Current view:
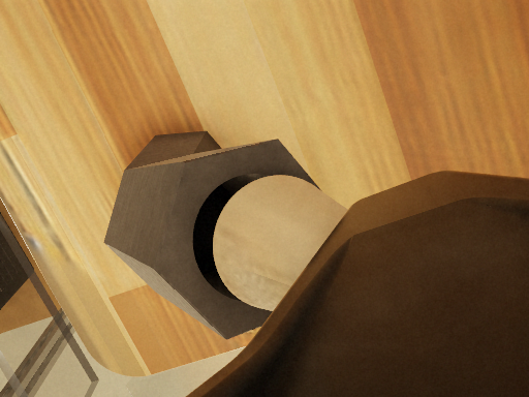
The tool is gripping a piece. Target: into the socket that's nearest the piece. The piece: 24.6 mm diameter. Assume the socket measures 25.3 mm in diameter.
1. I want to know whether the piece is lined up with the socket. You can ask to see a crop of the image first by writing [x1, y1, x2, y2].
[170, 110, 410, 350]
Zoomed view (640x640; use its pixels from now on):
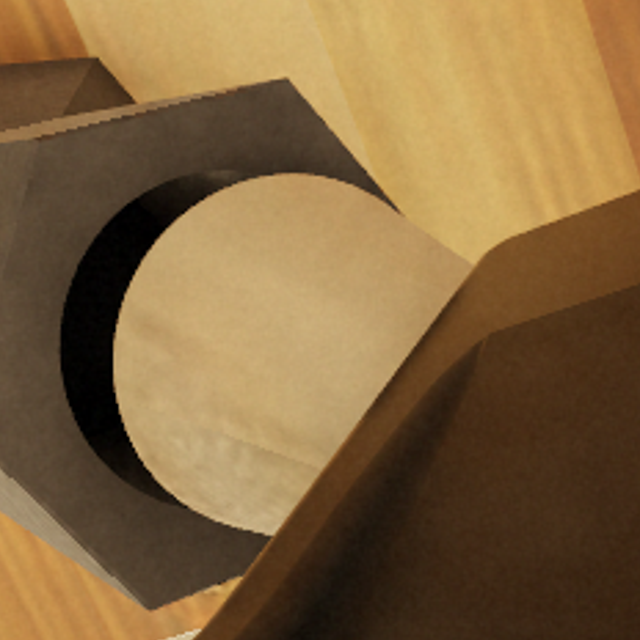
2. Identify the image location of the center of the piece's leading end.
[284, 351]
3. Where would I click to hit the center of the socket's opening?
[222, 340]
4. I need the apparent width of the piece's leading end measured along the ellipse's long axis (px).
359 px
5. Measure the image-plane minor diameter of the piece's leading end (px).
330 px
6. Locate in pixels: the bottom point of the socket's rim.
[189, 508]
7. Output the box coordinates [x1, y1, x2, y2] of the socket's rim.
[59, 170, 371, 508]
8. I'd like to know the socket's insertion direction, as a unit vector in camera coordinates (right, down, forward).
[-0.42, -0.02, 0.91]
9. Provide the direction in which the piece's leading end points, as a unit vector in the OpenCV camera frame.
[-0.33, -0.09, 0.94]
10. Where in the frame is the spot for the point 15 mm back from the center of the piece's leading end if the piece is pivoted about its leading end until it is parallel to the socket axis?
[396, 373]
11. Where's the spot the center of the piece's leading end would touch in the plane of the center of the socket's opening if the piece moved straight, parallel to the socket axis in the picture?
[226, 340]
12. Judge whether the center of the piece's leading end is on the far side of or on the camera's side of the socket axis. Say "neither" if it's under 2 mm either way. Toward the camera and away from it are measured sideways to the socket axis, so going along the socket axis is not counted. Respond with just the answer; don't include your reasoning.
neither
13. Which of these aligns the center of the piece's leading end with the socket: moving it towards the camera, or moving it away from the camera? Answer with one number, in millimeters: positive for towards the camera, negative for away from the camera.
0
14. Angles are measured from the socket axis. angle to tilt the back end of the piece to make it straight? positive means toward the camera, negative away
-4°
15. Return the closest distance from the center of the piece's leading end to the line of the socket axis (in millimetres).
0 mm
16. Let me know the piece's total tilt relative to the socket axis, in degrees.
7 degrees
